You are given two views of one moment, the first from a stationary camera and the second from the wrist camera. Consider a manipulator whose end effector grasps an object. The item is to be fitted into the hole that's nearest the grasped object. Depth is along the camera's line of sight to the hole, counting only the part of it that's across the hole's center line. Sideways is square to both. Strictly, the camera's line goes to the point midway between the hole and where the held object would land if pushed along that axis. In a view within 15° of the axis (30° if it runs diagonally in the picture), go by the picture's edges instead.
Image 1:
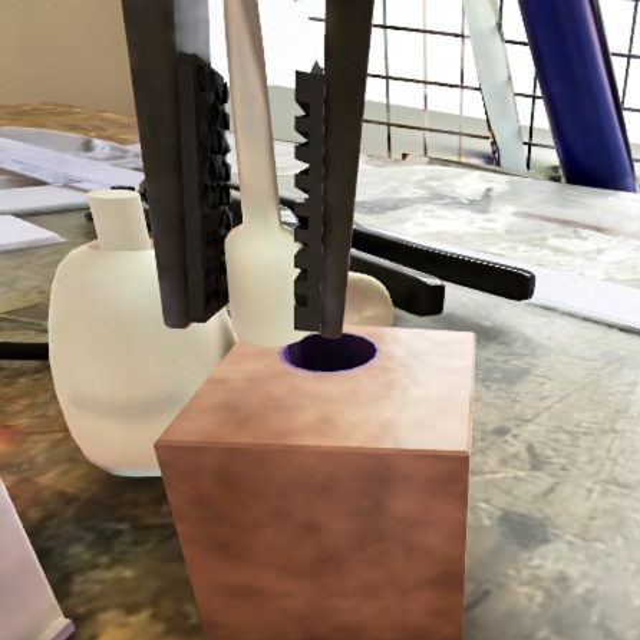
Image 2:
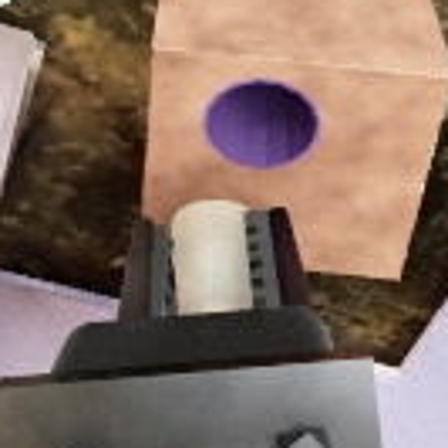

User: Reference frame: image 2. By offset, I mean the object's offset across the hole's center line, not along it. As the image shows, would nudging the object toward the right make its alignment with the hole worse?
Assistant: No

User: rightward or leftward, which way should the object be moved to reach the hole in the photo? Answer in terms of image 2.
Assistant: rightward

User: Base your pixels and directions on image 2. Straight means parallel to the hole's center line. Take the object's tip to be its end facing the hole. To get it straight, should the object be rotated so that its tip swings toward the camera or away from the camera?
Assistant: Away from the camera

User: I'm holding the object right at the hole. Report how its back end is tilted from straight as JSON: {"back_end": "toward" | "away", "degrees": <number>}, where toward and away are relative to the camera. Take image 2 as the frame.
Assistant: {"back_end": "away", "degrees": 14}

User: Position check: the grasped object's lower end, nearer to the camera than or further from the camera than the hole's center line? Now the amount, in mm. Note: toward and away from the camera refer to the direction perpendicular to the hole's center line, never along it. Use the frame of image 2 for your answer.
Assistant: Further, 11.4 mm

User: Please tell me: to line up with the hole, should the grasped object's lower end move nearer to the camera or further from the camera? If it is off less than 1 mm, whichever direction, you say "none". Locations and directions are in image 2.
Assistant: Nearer
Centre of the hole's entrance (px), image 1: [330, 351]
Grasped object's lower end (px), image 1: [272, 322]
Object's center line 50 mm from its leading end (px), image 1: [244, 28]
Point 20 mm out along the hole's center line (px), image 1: [322, 261]
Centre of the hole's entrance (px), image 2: [261, 125]
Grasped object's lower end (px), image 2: [212, 220]
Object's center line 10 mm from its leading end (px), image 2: [215, 278]
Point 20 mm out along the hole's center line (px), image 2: [262, 216]
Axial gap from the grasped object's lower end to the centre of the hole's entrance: 11.4 mm
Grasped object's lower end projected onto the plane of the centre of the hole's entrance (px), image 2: [215, 170]
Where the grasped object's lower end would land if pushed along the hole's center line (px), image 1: [280, 375]
